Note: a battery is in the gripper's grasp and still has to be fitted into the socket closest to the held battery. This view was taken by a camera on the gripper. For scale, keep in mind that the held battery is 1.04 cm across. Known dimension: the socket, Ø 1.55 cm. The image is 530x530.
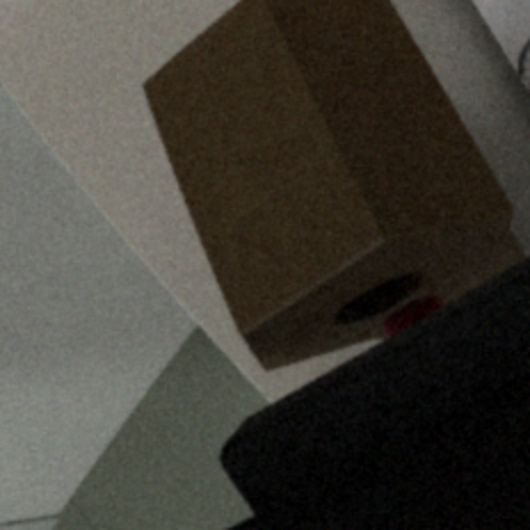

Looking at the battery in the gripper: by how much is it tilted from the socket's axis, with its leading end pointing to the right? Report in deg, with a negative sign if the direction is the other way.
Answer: 0.1
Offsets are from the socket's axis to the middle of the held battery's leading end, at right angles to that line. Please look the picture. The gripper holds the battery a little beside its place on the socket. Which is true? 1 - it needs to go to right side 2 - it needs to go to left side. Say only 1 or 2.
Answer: 2
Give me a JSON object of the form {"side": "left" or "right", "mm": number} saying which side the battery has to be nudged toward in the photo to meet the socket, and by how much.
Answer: {"side": "left", "mm": 3.2}
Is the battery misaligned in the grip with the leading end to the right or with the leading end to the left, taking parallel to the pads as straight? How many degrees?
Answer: Hard to tell from this view: somewhere between 30.0° left and 16.0° right. I'd look again from closer, or from another side.
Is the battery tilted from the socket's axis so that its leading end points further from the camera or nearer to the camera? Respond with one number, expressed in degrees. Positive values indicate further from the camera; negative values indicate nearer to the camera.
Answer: 4.2
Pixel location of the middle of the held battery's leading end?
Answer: (410, 310)
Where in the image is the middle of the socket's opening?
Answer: (380, 299)
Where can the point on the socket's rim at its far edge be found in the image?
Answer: (387, 309)
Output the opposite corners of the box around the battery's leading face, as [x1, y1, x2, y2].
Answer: [380, 292, 440, 327]
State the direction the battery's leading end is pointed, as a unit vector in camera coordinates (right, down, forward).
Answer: [-0.46, -0.82, 0.34]
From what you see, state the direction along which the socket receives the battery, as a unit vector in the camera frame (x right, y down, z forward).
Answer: [-0.46, -0.84, 0.27]
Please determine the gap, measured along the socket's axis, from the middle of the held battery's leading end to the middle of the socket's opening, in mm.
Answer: 3.3
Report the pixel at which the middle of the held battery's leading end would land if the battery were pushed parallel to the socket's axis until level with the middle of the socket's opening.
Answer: (401, 291)
